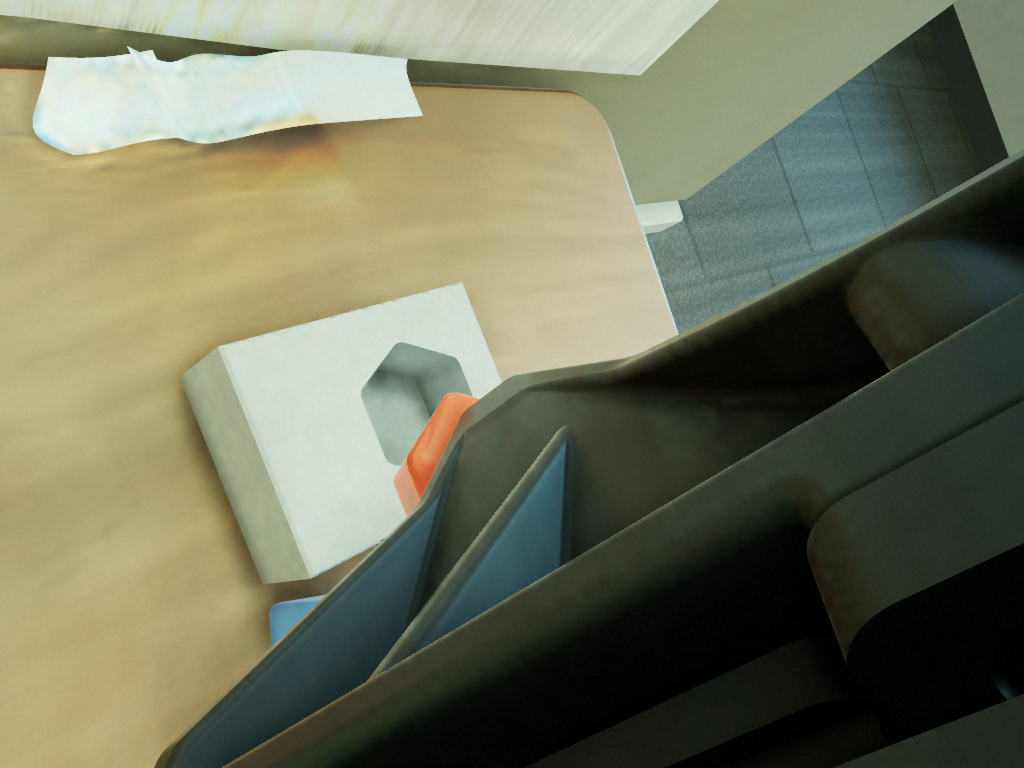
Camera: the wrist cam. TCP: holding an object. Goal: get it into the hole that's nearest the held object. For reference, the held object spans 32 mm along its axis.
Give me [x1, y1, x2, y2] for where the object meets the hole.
[70, 238, 600, 768]
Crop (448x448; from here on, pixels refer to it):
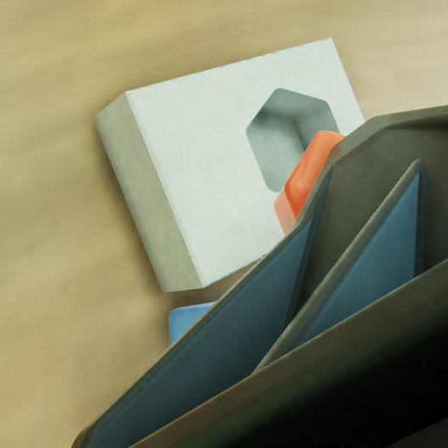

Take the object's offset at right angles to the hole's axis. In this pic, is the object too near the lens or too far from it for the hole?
Too near

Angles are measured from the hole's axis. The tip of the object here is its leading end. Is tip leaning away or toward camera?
toward

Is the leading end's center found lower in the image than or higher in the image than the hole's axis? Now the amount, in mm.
Lower, 15.3 mm

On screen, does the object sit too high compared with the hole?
No
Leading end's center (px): [302, 211]
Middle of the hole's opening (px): [299, 143]
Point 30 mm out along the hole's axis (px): [369, 115]
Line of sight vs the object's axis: 38°
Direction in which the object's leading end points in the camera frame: [-0.67, 0.24, 0.70]
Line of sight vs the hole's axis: 35°
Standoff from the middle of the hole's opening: 24.9 mm
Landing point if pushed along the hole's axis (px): [246, 225]
